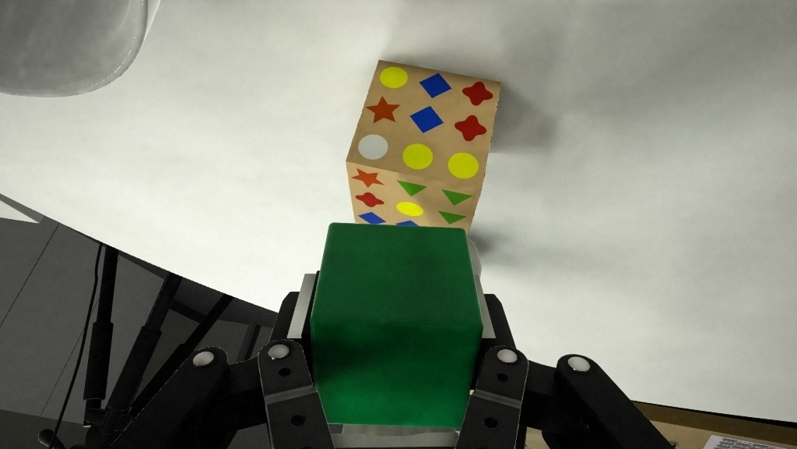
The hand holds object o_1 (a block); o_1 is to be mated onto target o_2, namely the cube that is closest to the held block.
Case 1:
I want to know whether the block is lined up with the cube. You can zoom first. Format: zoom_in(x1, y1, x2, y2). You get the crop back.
zoom_in(230, 40, 630, 440)
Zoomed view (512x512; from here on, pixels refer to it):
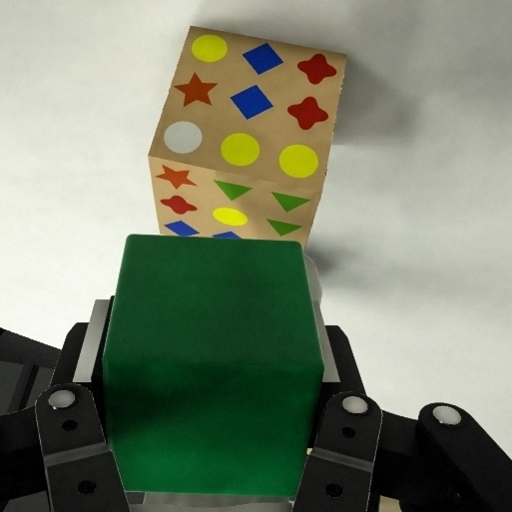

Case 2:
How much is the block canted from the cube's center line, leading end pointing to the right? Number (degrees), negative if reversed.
-9

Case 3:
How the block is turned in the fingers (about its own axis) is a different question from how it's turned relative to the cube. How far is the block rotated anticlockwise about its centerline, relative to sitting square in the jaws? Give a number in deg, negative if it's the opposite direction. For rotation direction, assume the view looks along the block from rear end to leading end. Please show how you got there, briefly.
Across its leading end, its midline runs from x=128, y=298 to x=291, y=304
Square in the fingers, that would run from x=128, y=299 to x=291, y=303
So it's rolled about 1° clockwise
Answer: -1

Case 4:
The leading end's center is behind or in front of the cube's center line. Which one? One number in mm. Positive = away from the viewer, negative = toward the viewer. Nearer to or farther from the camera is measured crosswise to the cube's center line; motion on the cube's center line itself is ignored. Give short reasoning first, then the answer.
Leading end at x=210, y=301, cube at x=230, y=216
Gap along the axis ≈ 32.6 mm
Pushed straight on, it lands at x=233, y=209
Its miss has a component of 7.7 px toward the viewer
Scale that way ≈ 1.39 px/mm
Offset = 7.7 / 1.39 = 5.5 mm
Answer: -5.5

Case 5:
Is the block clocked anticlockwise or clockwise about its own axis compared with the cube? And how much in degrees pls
1° anticlockwise

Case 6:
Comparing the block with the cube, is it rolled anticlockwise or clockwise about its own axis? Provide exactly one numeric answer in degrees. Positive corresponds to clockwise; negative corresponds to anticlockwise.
-1

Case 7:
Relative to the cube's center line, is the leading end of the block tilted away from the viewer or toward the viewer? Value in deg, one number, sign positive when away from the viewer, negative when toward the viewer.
31

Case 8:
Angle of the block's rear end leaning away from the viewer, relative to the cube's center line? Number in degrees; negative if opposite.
-31
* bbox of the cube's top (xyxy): [145, 157, 323, 264]
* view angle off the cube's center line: 63°
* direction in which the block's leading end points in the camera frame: [0.00, -0.57, 0.82]
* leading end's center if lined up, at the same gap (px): x=208, y=307
